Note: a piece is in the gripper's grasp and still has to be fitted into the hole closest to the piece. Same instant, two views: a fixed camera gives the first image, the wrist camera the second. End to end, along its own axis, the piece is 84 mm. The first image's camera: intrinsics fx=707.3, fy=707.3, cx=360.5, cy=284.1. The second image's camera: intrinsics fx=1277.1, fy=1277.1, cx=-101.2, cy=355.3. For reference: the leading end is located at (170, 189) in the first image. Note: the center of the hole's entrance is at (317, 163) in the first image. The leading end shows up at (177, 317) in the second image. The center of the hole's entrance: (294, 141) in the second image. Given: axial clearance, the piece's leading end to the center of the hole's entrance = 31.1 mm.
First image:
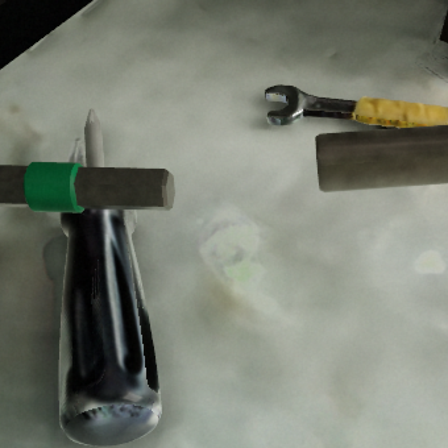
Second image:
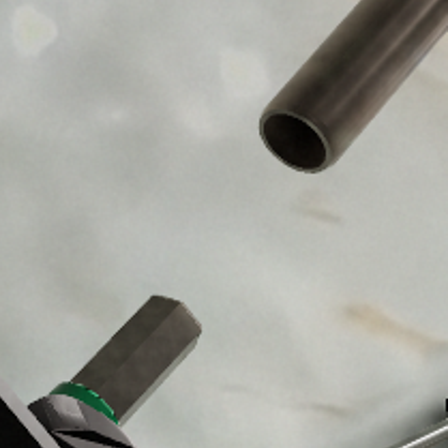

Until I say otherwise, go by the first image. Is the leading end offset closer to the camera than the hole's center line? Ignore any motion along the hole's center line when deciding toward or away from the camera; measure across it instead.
Yes

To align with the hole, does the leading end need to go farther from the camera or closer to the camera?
Farther
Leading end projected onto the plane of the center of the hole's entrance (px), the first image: (318, 178)
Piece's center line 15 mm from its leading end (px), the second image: (107, 392)

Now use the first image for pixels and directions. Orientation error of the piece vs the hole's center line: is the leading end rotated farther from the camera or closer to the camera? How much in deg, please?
0 deg
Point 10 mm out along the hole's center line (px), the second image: (252, 189)
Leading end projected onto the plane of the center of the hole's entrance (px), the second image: (310, 163)
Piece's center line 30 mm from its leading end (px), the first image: (25, 186)
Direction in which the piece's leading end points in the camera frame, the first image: [1.00, 0.02, 0.03]
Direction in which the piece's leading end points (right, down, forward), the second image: [0.67, -0.64, 0.36]
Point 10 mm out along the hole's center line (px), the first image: (270, 167)
